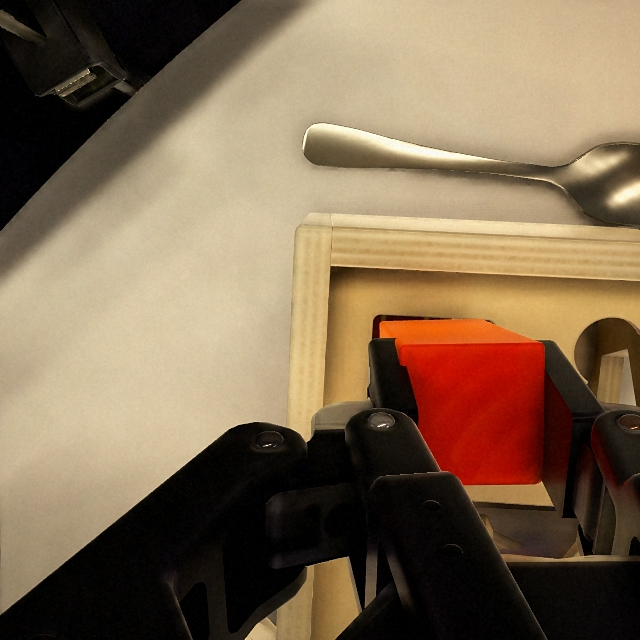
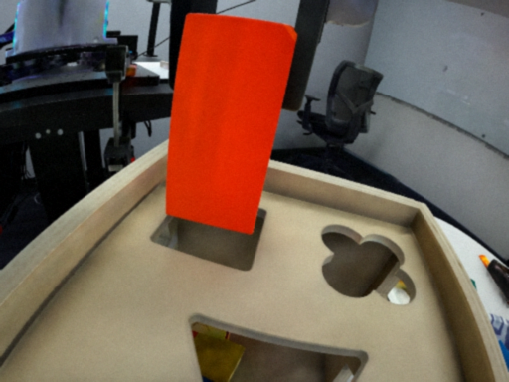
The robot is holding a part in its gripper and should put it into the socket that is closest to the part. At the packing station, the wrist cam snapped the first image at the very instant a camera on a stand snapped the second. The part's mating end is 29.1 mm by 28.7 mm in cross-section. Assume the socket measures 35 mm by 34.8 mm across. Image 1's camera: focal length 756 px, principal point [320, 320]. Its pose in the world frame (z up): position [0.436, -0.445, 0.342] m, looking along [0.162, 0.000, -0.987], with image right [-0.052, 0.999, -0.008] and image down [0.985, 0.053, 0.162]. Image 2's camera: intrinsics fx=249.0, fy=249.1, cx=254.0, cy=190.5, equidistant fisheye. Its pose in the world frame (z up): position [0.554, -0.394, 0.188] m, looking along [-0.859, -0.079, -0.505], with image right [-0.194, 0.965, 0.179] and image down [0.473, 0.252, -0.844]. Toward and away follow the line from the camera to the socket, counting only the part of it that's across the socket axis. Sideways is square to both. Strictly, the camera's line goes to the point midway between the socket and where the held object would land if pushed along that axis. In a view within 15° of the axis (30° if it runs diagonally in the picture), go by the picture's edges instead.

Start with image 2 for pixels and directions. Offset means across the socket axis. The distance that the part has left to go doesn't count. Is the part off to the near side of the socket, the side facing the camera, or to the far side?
far

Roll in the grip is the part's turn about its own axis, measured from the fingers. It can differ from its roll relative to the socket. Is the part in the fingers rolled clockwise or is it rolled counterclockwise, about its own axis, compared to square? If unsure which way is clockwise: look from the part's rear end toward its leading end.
Counterclockwise

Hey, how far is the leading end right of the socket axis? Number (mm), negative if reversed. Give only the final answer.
0.4

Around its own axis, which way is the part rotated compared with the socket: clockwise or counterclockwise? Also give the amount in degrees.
Counterclockwise, 5.0°

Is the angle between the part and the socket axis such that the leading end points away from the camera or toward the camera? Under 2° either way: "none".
Toward

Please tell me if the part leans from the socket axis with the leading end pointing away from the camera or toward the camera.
Toward

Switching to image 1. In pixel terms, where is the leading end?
[432, 371]

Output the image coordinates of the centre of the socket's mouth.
[429, 377]

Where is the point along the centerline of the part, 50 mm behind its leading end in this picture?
[463, 405]

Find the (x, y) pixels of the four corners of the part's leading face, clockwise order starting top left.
[379, 321], [482, 317], [484, 421], [382, 424]

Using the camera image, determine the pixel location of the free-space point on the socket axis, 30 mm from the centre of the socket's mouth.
[446, 405]

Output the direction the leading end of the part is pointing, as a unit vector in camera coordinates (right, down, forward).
[0.01, -0.08, 1.00]

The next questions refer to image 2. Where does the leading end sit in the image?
[217, 204]

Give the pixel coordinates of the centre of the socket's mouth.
[213, 224]

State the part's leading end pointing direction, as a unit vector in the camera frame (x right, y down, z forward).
[-0.18, 0.88, 0.43]

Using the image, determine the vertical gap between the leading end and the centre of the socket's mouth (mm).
6.5 mm

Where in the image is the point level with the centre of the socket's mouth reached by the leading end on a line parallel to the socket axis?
[215, 218]

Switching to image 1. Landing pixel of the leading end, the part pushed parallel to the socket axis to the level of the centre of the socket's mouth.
[429, 366]
